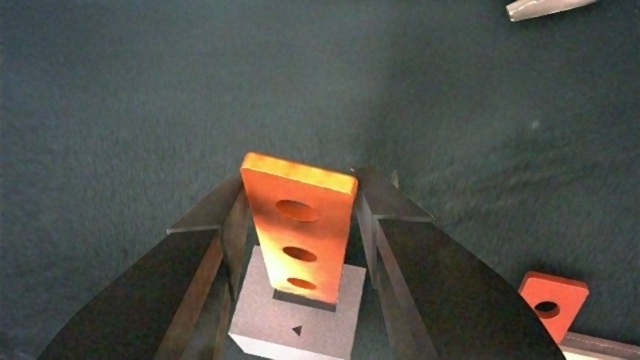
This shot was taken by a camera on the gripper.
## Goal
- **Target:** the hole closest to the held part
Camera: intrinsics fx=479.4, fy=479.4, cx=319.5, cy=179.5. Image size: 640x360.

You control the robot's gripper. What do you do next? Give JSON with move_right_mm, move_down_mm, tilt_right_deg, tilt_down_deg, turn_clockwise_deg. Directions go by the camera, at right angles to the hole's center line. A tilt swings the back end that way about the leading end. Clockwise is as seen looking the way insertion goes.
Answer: {"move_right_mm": -0.4, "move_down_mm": -0.3, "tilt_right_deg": -1, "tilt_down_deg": 0, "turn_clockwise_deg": -2}

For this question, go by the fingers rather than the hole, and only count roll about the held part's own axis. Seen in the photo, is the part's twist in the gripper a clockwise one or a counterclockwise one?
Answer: It's a clockwise twist.

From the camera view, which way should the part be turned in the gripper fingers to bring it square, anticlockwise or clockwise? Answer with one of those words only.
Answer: anticlockwise
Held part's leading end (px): [304, 290]
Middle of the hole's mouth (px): [305, 299]
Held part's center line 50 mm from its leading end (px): [303, 252]
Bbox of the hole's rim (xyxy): [272, 286, 337, 312]
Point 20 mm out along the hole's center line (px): [303, 287]

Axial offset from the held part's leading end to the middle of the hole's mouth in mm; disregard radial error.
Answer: Can't tell exactly from nearly end-on: probably 2 to 26 mm. A side view would help.
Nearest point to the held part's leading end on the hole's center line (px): [304, 289]
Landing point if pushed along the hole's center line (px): [305, 299]
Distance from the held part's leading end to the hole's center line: 0.5 mm
